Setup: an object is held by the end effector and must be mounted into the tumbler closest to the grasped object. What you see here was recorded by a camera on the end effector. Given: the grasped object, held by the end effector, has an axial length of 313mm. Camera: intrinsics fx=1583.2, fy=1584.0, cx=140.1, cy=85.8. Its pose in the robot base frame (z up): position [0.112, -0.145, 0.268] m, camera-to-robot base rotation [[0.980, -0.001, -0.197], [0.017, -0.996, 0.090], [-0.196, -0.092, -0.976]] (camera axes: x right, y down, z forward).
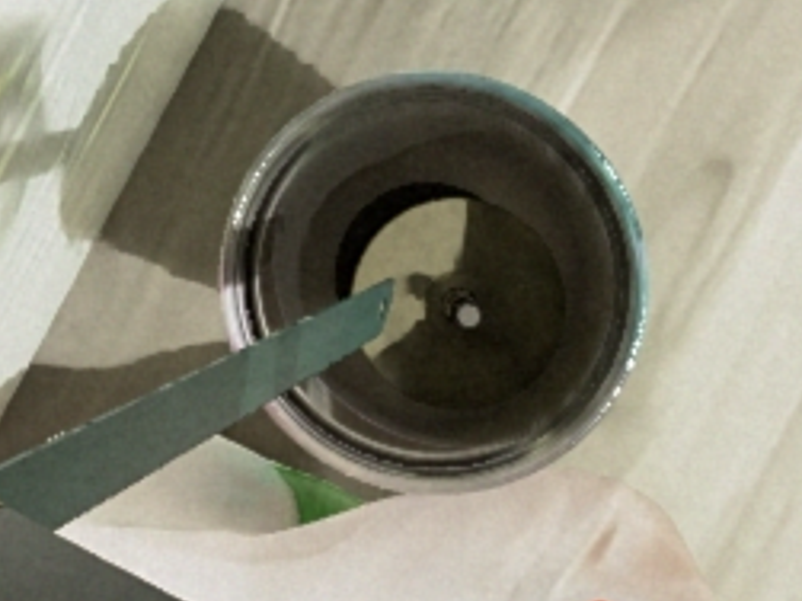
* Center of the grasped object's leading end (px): [390, 300]
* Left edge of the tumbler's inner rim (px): [229, 278]
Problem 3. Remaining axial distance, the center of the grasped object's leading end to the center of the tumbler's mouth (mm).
Can't tell exactly when looking along the axis: roughly 0 to 12 mm. A look from the side would help.
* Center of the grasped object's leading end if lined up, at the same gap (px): [428, 280]
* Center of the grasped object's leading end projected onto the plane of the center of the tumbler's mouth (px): [391, 299]
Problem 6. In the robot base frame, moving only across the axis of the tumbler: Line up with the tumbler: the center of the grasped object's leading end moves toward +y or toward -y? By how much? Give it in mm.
4.5 mm +y
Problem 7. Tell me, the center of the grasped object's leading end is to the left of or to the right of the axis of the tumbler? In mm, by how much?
8.2 mm left
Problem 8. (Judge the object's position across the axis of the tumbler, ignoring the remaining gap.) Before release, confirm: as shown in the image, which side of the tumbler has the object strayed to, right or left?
Left
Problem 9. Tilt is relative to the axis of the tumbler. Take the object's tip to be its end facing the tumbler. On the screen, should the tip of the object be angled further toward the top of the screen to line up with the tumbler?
No
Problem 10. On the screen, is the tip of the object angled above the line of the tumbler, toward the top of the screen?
Yes
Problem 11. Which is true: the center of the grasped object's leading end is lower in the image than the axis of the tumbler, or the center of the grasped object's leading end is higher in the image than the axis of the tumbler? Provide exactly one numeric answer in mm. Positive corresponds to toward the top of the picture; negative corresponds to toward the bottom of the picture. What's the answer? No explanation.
-4.3
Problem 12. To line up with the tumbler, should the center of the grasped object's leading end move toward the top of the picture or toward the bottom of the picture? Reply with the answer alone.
Up
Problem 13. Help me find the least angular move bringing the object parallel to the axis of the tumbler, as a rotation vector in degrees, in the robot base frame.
[-5, 11, 0]
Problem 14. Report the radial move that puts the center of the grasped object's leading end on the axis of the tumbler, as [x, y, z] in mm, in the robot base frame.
[8.1, 4.5, 0.0]
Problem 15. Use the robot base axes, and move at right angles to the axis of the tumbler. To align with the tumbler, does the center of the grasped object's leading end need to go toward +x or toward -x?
+x
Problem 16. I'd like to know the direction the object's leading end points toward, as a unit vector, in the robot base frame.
[0.20, 0.09, -0.98]
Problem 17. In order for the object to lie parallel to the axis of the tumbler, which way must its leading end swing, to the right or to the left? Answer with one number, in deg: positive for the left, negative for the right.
11
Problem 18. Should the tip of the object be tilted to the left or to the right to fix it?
The tip should be tilted to the left.
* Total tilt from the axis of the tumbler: 13°
